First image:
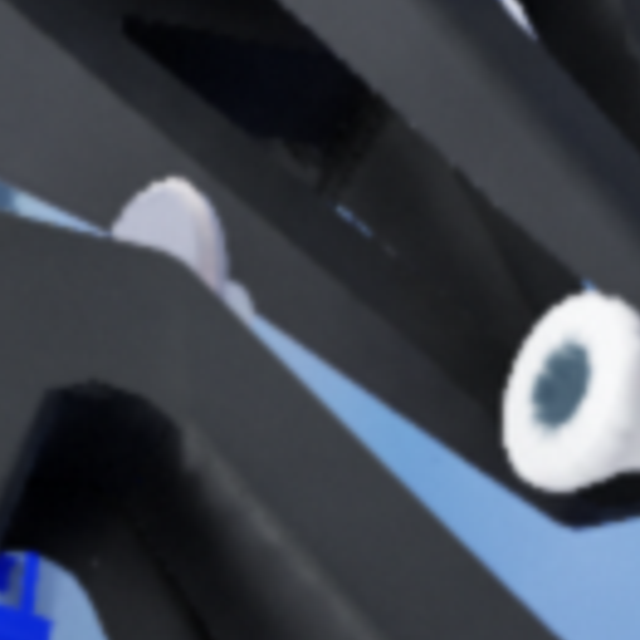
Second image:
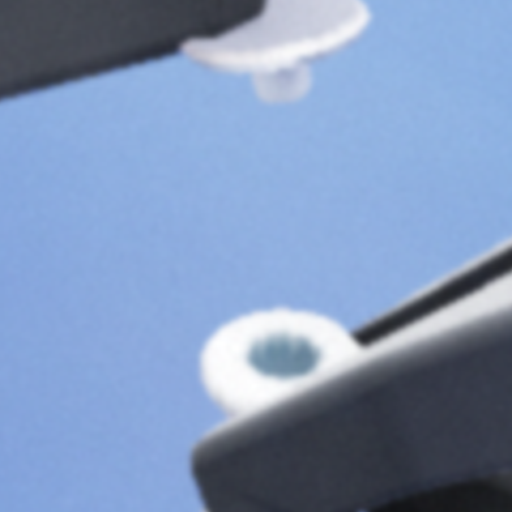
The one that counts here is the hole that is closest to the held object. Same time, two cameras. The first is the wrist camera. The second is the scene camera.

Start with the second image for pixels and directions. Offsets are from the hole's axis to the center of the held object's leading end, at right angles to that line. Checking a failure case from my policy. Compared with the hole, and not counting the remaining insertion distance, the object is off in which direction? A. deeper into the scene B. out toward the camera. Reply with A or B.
A
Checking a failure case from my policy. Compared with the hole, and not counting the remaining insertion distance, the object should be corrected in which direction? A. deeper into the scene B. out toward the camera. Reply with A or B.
B
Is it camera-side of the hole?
No.
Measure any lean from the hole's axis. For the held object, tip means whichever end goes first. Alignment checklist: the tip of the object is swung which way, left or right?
right
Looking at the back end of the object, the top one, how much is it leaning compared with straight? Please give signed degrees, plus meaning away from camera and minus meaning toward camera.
+9°
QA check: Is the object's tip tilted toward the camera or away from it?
The tip is tilted 9° toward the camera.
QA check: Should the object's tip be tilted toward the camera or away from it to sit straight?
The tip should be tilted 9° away from the camera.
